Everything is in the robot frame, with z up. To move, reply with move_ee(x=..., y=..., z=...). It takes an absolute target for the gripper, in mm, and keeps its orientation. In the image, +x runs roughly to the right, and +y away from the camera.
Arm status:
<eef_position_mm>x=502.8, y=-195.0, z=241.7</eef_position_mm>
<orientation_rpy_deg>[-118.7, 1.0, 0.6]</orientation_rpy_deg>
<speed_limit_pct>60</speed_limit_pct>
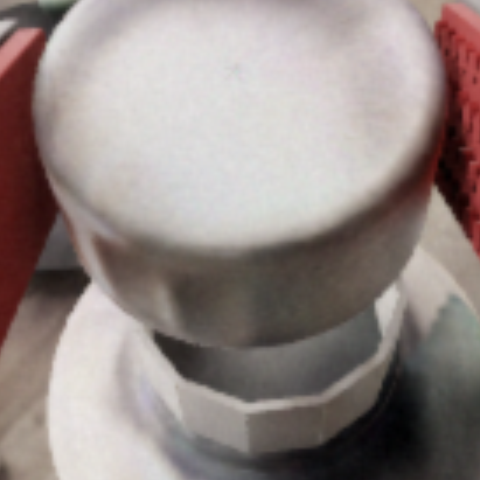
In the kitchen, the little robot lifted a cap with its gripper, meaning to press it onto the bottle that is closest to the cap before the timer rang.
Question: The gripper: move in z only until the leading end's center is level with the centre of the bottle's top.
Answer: move_ee(x=502.8, y=-195.0, z=222.7)

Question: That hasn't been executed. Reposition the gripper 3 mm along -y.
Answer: move_ee(x=502.8, y=-198.0, z=241.7)
